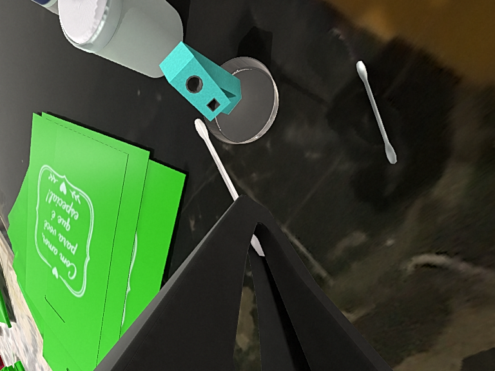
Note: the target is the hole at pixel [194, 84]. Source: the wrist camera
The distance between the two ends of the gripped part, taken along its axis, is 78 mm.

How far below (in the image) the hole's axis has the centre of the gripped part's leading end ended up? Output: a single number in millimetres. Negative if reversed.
5.3
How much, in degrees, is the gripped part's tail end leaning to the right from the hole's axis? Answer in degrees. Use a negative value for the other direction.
-2
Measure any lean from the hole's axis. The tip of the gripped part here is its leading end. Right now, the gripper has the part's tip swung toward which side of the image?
Right
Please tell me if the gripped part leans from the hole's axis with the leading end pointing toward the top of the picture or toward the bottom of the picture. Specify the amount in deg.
up, 3°
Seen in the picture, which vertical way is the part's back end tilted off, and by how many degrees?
Down, 3°
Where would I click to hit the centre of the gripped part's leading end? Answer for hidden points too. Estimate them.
(197, 120)
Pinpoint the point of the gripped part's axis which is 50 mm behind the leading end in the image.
(233, 192)
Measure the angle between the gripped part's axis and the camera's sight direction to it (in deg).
38°
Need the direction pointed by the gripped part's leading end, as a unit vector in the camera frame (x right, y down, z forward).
[-0.42, -0.76, 0.50]
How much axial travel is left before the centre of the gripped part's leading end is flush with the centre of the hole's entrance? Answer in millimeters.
26.4 mm
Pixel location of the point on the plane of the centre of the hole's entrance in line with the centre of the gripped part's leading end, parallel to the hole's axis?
(182, 96)
